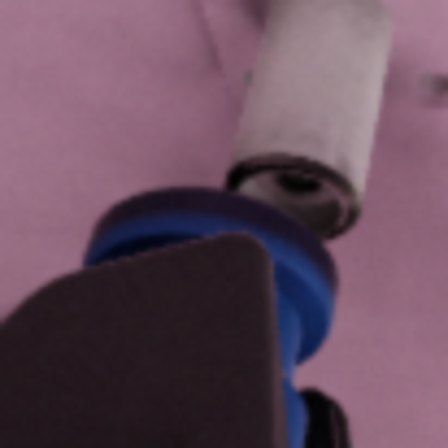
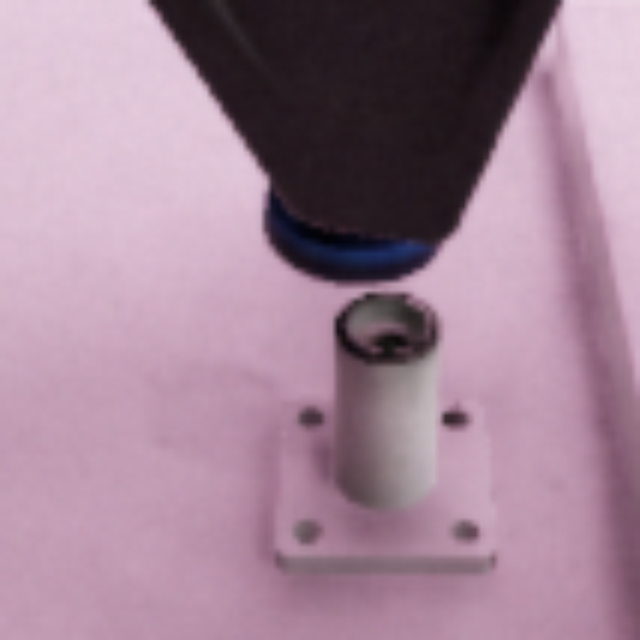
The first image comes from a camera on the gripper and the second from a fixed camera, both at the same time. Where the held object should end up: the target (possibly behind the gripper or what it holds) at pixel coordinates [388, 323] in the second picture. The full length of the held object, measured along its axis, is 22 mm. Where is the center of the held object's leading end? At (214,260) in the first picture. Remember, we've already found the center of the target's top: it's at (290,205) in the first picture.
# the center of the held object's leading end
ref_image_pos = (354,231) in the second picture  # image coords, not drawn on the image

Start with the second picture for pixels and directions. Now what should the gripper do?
Shift the held object 2.8 mm to the right and 3.0 mm nearer to the camera. Then slide it straight on.
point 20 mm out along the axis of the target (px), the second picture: (393,106)
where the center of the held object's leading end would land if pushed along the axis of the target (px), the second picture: (353,297)
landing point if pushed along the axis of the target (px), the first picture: (237,171)
